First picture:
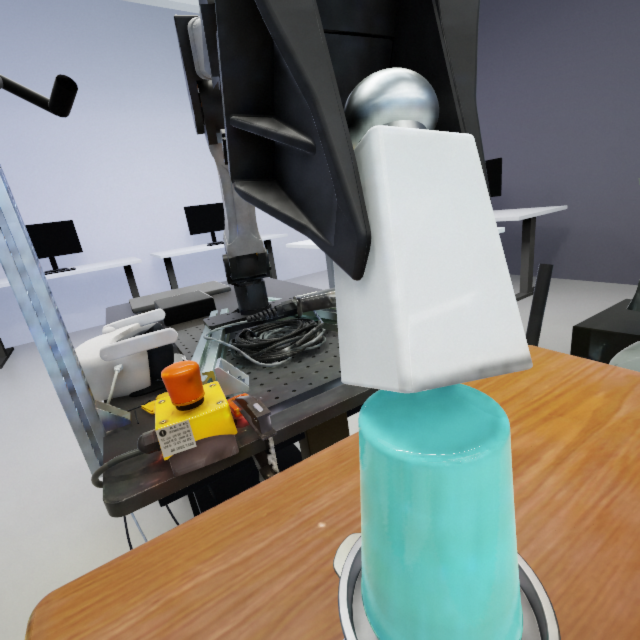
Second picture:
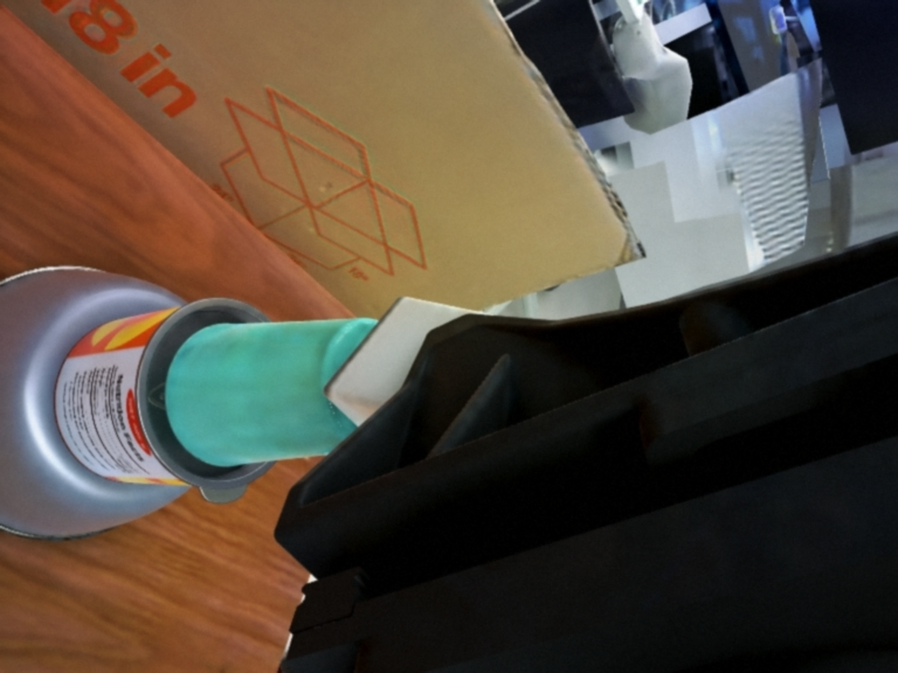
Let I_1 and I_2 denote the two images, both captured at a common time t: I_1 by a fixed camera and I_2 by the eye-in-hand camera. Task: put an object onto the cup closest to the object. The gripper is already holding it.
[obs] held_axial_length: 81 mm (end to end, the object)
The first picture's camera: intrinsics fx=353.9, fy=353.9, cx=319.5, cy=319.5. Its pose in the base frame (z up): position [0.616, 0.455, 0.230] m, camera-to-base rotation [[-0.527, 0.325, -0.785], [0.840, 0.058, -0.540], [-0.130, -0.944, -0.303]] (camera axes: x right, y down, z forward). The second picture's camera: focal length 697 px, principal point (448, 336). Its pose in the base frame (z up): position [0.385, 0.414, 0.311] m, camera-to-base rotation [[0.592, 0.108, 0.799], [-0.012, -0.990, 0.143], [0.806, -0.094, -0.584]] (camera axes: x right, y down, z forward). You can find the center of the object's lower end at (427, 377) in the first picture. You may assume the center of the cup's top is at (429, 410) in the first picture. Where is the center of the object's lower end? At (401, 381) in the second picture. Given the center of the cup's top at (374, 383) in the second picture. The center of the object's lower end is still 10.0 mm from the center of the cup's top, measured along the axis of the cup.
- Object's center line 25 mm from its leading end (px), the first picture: (413, 282)
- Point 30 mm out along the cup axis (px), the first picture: (424, 303)
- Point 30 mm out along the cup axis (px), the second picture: (459, 377)
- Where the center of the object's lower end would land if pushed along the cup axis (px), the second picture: (374, 383)
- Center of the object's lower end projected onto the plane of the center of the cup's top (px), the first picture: (428, 410)
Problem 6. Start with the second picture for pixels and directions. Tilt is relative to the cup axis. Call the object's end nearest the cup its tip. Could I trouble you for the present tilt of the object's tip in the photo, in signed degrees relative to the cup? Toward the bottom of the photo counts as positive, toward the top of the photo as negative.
-9.9°
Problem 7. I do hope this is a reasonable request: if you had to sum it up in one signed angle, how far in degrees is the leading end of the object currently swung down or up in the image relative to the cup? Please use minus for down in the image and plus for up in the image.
+9.9°
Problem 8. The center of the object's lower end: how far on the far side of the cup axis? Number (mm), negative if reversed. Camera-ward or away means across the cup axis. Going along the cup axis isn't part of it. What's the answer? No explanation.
0
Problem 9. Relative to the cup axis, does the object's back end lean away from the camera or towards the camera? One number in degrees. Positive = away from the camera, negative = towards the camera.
-19.2
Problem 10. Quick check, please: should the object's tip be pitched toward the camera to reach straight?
Yes
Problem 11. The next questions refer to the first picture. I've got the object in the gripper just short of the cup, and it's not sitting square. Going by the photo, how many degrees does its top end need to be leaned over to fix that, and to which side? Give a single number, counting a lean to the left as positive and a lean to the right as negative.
-6.1°
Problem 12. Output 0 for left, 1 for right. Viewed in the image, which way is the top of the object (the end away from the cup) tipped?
0
